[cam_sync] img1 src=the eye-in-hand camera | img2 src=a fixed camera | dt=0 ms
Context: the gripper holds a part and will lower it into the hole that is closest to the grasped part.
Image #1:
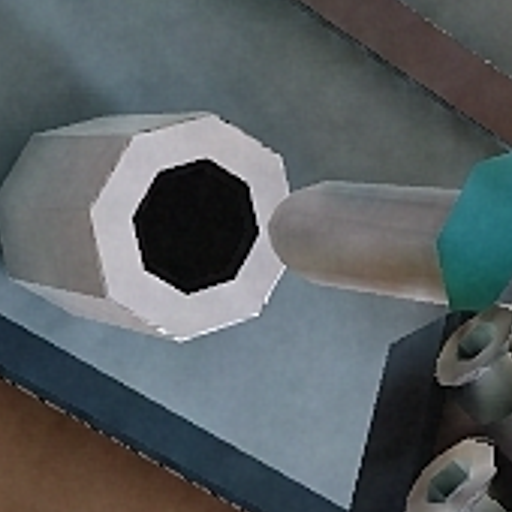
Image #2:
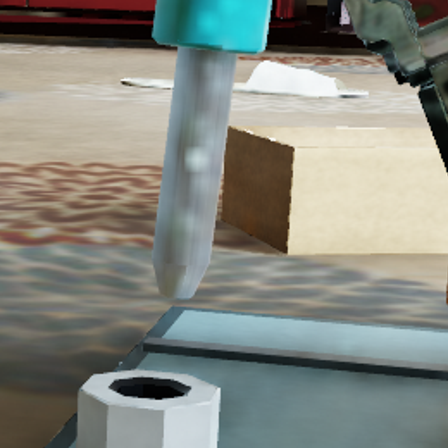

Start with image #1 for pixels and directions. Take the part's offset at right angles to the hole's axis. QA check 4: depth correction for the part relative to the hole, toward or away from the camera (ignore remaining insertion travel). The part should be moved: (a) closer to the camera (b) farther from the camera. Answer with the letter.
a
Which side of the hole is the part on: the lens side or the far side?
the far side
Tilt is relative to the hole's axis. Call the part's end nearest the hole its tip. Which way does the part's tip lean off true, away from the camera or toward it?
Toward
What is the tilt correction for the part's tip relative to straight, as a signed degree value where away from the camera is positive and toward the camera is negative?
+4°
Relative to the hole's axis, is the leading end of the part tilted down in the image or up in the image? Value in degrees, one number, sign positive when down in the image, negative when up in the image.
0
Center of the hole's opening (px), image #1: (196, 225)
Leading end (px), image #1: (290, 228)
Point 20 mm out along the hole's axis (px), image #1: (273, 233)
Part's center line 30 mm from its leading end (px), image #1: (457, 247)
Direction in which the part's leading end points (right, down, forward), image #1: [-0.55, 0.07, 0.83]
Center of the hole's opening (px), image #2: (149, 387)
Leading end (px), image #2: (176, 296)
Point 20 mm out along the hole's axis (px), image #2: (155, 268)
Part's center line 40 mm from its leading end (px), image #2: (208, 49)
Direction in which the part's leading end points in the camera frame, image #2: [-0.11, 0.97, 0.21]
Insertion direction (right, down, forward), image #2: [-0.03, 0.98, 0.21]
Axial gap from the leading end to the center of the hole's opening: 15.3 mm
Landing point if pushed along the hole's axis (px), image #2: (171, 386)
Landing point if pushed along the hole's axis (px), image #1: (231, 223)
